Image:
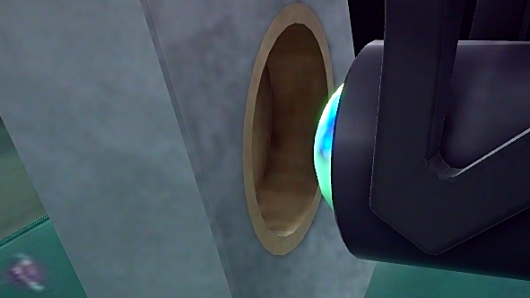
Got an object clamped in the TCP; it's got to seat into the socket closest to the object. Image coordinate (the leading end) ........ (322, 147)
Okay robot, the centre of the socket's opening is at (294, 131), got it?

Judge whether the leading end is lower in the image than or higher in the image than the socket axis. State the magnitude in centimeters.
lower, 0.29 cm
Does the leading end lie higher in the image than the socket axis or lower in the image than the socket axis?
lower
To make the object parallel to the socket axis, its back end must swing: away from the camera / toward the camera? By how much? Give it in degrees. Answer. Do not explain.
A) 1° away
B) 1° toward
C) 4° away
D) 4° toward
C
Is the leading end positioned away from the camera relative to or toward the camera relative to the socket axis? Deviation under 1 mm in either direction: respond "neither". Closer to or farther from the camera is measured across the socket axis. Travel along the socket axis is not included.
toward
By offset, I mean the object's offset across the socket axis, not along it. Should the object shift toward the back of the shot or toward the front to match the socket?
Toward the back
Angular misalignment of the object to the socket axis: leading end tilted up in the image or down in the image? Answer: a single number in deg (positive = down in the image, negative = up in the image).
1
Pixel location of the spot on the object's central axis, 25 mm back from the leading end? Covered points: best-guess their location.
(441, 155)
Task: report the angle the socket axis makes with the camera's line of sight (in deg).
69°
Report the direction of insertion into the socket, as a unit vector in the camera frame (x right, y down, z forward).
[-0.92, -0.10, 0.37]
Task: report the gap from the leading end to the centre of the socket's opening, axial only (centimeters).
0.72 cm
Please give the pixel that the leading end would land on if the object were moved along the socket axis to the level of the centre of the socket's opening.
(290, 144)
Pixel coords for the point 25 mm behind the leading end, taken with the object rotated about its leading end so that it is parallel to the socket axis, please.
(443, 157)
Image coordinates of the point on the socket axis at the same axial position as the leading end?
(326, 133)
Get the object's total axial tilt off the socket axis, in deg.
4°
